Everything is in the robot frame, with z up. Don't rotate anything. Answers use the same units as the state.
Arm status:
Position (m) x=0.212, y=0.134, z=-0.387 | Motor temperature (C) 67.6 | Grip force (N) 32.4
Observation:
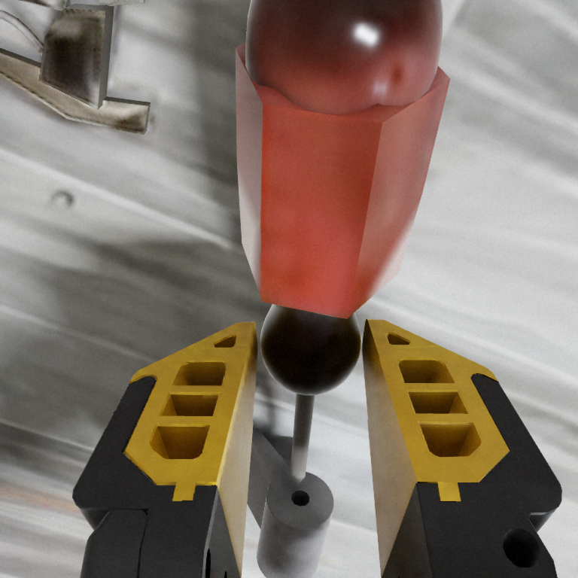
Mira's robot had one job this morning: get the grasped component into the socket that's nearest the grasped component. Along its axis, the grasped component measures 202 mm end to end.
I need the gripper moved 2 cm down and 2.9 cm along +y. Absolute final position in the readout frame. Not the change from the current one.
x=0.212, y=0.163, z=-0.407
